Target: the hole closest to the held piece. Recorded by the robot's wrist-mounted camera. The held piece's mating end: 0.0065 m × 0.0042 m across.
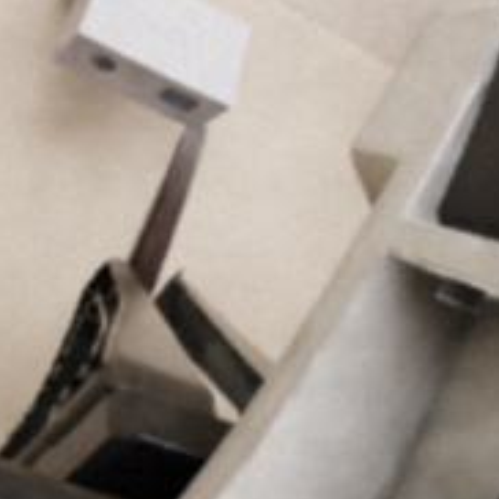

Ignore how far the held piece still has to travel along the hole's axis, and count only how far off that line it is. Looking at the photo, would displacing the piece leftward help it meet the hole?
Yes
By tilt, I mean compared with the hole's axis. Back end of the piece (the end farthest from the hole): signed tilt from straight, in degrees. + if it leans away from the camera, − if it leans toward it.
13°
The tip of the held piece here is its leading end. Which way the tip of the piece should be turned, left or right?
It should be turned to the left.
